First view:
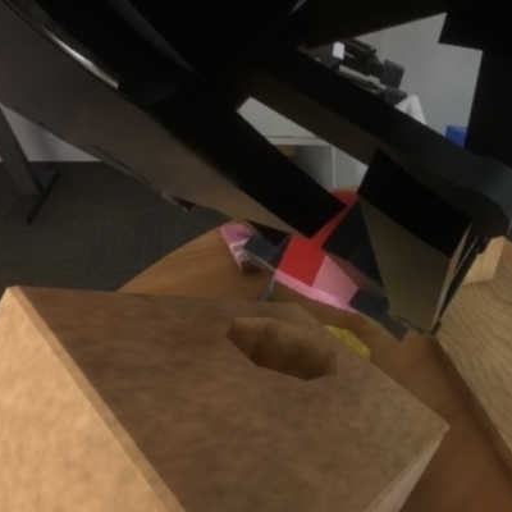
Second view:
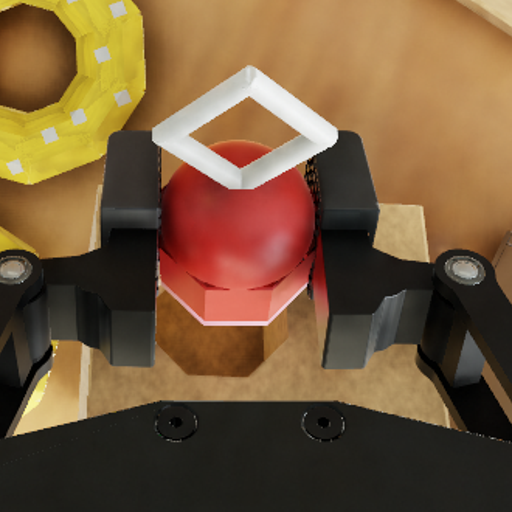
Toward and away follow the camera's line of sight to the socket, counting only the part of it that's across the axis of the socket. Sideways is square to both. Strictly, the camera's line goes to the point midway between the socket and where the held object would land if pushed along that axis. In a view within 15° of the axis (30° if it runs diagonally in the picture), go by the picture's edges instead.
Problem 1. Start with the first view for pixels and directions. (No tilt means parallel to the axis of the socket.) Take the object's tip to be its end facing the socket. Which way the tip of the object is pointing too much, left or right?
It points too much to the right.
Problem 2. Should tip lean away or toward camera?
away
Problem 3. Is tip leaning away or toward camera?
toward
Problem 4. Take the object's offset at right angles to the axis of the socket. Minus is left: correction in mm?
-1.8 mm
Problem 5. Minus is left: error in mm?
1.8 mm
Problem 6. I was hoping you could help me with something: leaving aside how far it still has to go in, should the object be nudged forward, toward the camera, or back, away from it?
forward
